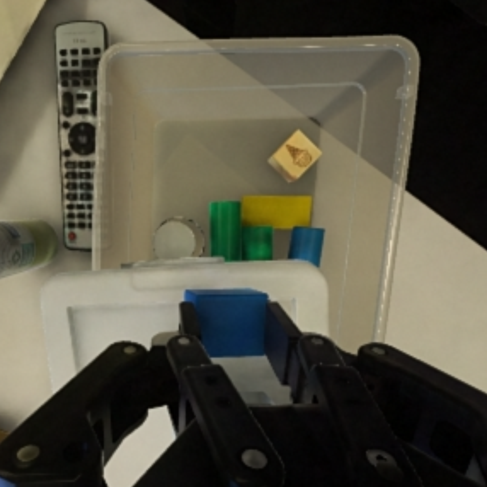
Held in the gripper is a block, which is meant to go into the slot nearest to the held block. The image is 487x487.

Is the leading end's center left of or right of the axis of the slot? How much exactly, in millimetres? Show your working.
Leading end at [222, 352], slot at [235, 400]
Gap along the axis ≈ 21.9 mm
Pushed straight in, it lands at [221, 394]
Its miss has a component of 14.1 px left
Scale that way ≈ 2.1 px/mm
Offset = 14.1 / 2.1 = 6.7 mm
So: 6.7 mm left
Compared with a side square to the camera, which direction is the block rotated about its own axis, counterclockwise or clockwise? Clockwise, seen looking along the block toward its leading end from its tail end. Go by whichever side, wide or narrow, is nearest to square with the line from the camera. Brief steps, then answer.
Across its leading end, its midline runs from [185, 353] to [259, 350]
Square to the camera, that would run from [185, 349] to [262, 354]
So it's rolled about 18° counterclockwise
So: Counterclockwise
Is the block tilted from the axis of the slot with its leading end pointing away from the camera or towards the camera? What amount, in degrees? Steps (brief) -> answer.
If it were straight, the block would be seen about 69° from end-on
It's seen about 71° from end-on
Its tail end leans 71 - 69 = 2° away from the camera, so its leading end points towards the camera
So: 2 deg towards
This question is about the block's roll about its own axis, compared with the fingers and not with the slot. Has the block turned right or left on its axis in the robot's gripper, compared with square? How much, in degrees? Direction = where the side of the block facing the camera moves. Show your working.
Across its leading end, its midline runs from [185, 353] to [259, 350]
Square in the fingers, that would run from [184, 351] to [260, 352]
So it's rolled about 7° right
So: 7 deg right
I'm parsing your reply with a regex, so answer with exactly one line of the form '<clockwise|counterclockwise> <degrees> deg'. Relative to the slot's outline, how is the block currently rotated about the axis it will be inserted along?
counterclockwise 6 deg
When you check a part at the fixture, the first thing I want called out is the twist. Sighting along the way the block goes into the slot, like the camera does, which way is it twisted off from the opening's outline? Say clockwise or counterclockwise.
counterclockwise
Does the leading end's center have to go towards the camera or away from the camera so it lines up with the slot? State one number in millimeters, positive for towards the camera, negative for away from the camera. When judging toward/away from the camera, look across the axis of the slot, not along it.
5.2
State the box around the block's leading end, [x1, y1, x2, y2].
[182, 345, 265, 359]
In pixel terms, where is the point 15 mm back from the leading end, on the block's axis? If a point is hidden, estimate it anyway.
[224, 321]
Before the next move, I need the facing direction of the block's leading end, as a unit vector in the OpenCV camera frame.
[-0.02, 0.99, 0.14]
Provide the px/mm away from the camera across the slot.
1.0
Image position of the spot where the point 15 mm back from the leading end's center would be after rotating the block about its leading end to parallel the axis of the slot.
[224, 322]
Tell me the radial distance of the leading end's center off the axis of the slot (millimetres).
8.5
